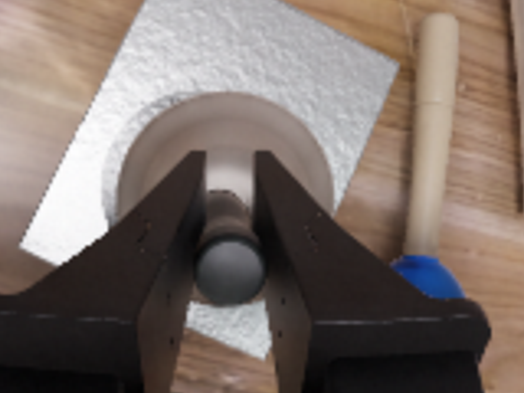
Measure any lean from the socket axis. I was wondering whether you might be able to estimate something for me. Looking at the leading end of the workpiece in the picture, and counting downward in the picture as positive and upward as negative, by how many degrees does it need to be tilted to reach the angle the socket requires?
+3°

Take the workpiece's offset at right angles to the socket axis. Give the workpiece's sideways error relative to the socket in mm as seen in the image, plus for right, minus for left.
+3.3 mm

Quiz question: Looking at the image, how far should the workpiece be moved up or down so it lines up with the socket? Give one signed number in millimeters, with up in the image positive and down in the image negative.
+2.9 mm

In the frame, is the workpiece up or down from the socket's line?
It's down from the line in the frame.

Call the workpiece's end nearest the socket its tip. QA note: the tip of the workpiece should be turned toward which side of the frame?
Left
